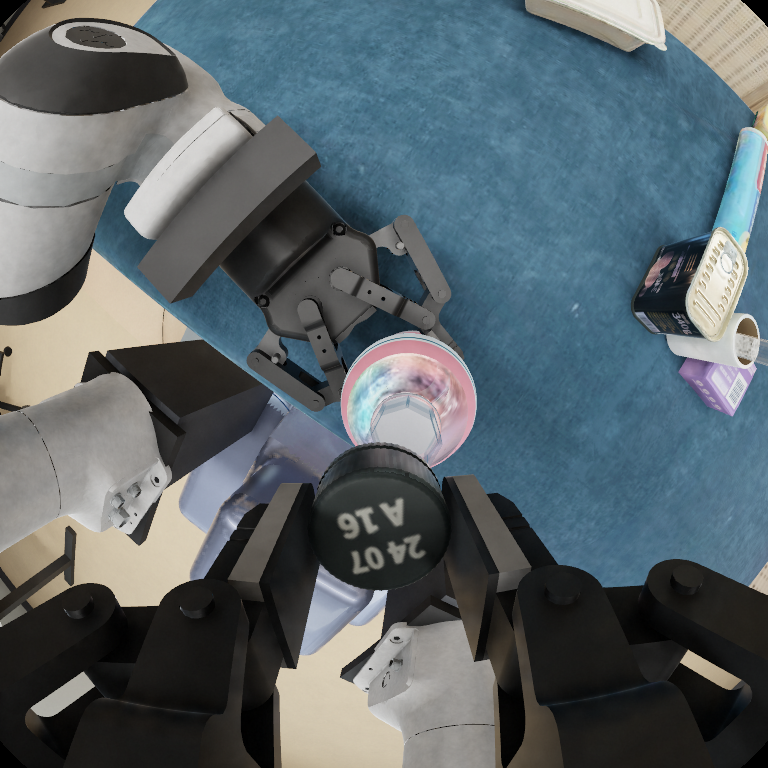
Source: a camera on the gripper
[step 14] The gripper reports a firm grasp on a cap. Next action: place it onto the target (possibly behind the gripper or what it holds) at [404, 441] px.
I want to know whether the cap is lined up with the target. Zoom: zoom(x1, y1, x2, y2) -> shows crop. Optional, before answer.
zoom(270, 410, 500, 640)
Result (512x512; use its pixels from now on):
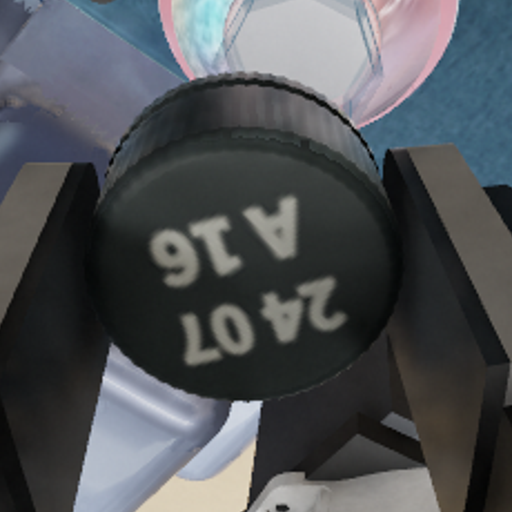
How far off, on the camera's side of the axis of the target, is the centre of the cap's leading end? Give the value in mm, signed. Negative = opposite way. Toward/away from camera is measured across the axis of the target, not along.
-5.4
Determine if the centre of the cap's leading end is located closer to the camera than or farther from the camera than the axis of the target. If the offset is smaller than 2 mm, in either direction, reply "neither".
farther
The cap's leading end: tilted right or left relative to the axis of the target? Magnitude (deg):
6 degrees left
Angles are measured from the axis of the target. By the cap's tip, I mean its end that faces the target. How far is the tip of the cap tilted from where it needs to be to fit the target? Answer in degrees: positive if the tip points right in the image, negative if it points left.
-6°
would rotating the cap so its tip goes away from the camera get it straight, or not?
no
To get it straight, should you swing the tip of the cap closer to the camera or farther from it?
closer
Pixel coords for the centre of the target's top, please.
[298, 69]
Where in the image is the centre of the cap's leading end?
[242, 202]
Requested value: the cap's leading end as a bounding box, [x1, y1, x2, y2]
[106, 70, 379, 316]
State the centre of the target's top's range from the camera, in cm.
12.1 cm
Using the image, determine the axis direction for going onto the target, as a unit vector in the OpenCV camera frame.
[0.10, -0.16, 0.98]
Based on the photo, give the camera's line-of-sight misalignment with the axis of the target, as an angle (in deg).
19
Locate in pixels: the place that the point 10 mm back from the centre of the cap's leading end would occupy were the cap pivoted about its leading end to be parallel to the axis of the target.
[232, 246]
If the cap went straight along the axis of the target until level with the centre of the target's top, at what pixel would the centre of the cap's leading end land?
[267, 97]
